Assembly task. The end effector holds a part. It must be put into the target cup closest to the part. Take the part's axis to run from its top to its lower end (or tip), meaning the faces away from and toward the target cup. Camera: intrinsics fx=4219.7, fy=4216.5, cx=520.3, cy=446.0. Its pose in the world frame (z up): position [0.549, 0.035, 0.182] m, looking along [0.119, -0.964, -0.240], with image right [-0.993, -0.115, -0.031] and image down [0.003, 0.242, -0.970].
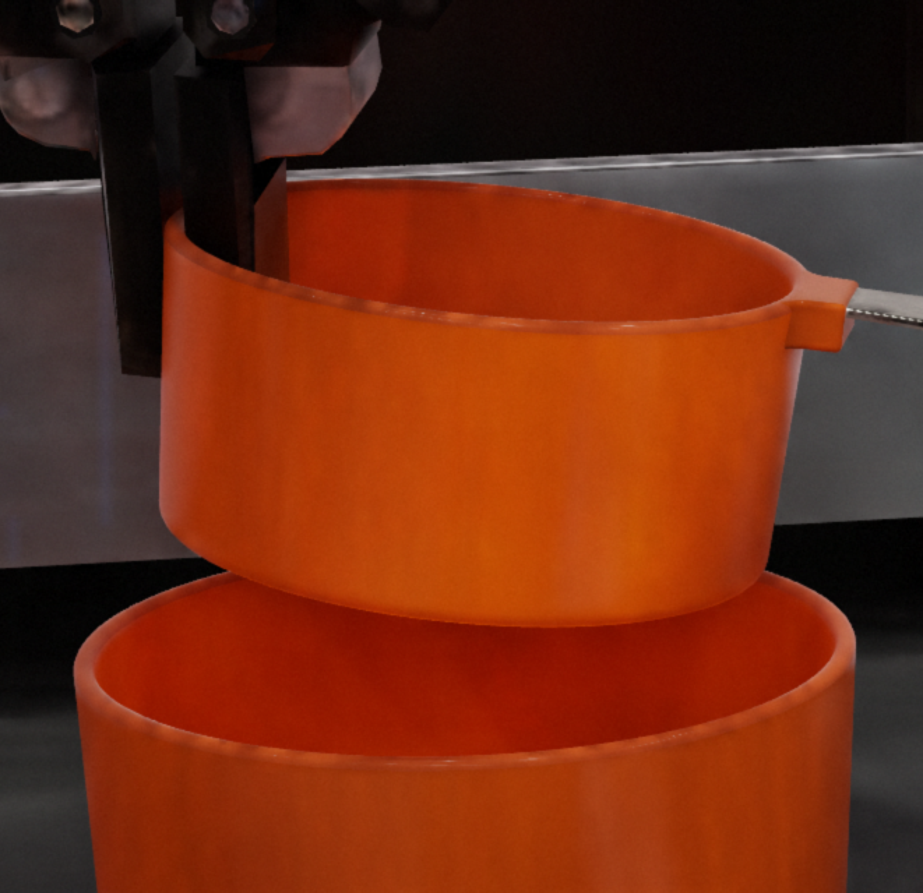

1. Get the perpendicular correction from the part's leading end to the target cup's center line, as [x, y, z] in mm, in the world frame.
[-1.1, 9.9, 0.0]
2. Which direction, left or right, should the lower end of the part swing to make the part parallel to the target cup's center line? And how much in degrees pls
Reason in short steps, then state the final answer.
Lower end at [463, 537]
30 mm back along its center line: [486, 284]
If it were straight, that would be at [454, 282]
The difference has a component of 32.7 px right
At about 8.82 px/mm, that's 32.7 / 8.82 = 3.7 mm
Its top leans asin(3.7 / 30) = 7° that way, so its lower end points left
=> right, 7°
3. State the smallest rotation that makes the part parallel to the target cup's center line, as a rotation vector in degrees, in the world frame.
[0, 7, 0]
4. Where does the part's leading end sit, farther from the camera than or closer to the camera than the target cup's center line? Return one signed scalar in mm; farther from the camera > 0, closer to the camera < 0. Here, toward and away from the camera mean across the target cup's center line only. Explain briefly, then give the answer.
Lower end at [463, 537], target cup at [464, 640]
Gap along the axis ≈ 9.5 mm
Pushed straight in, it lands at [466, 616]
Its miss has a component of 24.3 px farther from the camera
Scale that way ≈ 2.45 px/mm
Offset = 24.3 / 2.45 = 9.9 mm
=> 9.9
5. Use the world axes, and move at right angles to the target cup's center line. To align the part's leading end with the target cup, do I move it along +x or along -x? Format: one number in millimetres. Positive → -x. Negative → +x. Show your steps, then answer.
Move right ≈ -0.2 mm, along [-0.99, -0.14, 0.00]
Move farther from the camera ≈ -9.9 mm, along [0.14, -0.99, 0.00]
x: -0.2 × -0.99 + -9.9 × 0.14 = -1.2 mm
=> 1.2
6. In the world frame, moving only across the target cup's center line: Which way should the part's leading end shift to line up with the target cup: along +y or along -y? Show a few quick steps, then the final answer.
Move right ≈ -0.2 mm, along [-0.99, -0.14, 0.00]
Move farther from the camera ≈ -9.9 mm, along [0.14, -0.99, 0.00]
y: -0.2 × -0.14 + -9.9 × -0.99 = 9.8 mm
=> +y
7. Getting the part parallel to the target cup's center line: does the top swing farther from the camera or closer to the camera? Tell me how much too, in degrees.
farther, 1°
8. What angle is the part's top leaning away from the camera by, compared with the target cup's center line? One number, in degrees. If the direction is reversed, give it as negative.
-1
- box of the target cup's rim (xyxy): [93, 544, 832, 754]
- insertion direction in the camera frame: [0.03, 0.97, 0.24]
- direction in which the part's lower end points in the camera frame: [-0.09, 0.96, 0.25]
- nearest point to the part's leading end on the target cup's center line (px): [462, 560]
